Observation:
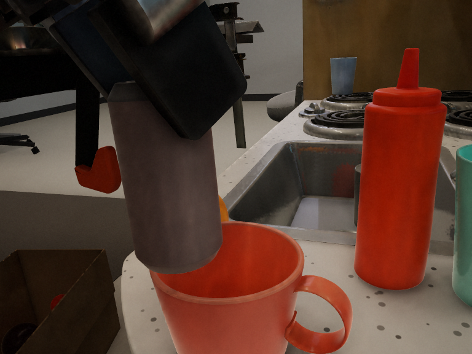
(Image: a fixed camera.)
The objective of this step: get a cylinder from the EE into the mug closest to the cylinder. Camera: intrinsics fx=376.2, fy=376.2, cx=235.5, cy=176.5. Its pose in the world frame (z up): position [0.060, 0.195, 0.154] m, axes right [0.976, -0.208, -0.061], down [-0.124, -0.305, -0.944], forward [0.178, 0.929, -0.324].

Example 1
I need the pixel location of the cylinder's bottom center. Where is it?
(181,254)
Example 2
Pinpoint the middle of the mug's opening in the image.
(226,254)
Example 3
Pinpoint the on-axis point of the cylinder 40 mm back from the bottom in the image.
(163,130)
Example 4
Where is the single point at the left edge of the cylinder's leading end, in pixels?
(141,260)
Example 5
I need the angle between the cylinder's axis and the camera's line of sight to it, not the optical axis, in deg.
62°
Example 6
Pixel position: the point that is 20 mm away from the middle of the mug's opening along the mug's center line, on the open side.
(223,206)
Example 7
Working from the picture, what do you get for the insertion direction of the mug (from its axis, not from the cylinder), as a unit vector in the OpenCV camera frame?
[0.06, 0.94, 0.32]
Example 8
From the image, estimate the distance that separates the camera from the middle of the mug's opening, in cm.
14.6 cm
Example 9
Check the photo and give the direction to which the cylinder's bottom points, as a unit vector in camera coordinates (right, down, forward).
[0.08, 0.95, 0.29]
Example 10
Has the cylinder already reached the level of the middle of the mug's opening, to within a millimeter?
No
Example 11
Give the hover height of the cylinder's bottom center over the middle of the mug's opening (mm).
12.8 mm
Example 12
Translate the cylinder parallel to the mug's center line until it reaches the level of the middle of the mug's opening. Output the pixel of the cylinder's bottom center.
(185,289)
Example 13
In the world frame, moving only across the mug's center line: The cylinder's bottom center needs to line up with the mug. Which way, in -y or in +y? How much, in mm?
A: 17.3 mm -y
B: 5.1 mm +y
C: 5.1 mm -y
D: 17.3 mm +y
D
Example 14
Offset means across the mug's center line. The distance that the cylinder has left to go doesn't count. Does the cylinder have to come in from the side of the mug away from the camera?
No
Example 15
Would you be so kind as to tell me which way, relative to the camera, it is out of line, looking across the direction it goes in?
Toward the camera
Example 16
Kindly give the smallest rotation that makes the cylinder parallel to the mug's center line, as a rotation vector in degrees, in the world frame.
[2, 1, 0]
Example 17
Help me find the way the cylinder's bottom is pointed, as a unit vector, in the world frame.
[0.02, -0.03, -1.00]
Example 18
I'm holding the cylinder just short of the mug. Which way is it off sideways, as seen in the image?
Left.
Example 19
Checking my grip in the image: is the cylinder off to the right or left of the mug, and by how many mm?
Left, 15.7 mm
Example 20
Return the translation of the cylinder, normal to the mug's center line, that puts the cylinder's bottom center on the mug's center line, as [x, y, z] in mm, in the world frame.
[17.2, 17.3, 0.0]
